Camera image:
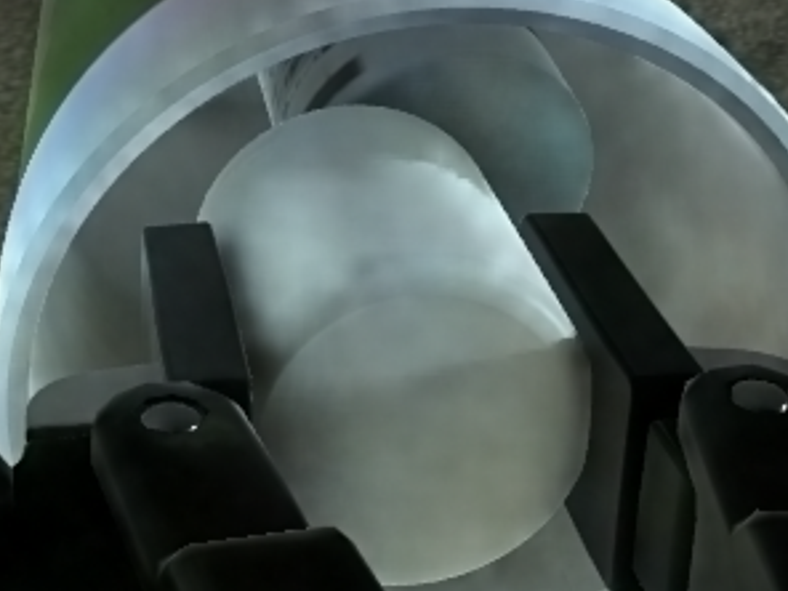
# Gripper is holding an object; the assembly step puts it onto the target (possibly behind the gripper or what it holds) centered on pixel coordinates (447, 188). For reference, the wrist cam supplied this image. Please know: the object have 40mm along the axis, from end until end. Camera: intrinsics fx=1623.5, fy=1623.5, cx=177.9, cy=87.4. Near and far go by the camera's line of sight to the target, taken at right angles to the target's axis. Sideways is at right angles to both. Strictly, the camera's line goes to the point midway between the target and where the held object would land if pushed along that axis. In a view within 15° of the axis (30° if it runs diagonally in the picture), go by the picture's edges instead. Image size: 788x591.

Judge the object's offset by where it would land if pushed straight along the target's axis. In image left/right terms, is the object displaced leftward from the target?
Yes
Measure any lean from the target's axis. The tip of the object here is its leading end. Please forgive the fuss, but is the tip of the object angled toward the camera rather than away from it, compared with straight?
No
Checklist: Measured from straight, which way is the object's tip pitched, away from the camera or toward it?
The tip is pitched 11.0° away from the camera.
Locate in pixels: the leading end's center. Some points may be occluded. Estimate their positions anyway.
[344, 247]
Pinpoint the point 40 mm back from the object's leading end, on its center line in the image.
[415, 438]
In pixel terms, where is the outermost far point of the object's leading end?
[394, 372]
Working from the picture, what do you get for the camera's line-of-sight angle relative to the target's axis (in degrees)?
37.2°
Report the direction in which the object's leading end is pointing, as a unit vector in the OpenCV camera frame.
[-0.06, -0.33, 0.94]
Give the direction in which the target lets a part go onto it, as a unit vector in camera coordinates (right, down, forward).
[-0.10, -0.50, 0.86]
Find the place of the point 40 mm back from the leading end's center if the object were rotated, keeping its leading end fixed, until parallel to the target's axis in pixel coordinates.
[428, 505]
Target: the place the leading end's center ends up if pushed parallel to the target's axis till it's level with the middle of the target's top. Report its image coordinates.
[336, 222]
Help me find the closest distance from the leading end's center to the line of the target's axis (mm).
13 mm
